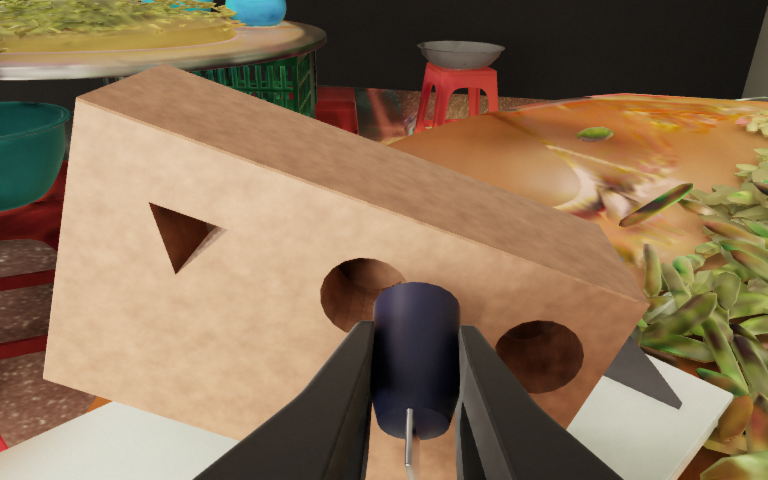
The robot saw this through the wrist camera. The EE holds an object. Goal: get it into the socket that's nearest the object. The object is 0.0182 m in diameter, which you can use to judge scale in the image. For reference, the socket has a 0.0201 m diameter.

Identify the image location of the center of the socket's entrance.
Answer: (365, 298)
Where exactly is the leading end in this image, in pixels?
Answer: (416, 310)
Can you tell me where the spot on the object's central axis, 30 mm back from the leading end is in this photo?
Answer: (412, 446)
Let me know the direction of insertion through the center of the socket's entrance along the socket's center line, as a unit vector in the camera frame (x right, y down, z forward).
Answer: [0.07, -0.43, 0.90]
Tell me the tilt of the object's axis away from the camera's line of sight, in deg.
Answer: 52.5 degrees
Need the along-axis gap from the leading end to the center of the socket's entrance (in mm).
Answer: 4 mm
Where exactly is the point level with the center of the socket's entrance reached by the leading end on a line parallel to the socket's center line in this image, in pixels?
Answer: (417, 300)
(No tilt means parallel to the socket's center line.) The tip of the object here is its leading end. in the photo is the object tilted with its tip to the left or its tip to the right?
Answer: left
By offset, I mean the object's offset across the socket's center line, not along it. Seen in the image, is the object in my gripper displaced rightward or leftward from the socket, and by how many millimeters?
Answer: Rightward, 11 mm
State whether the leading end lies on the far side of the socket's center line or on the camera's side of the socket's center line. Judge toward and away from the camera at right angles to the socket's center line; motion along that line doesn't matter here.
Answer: Camera's side
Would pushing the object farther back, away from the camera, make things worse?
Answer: No
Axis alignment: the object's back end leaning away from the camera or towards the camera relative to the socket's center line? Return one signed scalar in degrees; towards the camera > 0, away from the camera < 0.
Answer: -20.0
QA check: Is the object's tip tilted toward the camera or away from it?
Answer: The tip is tilted 20.0° toward the camera.
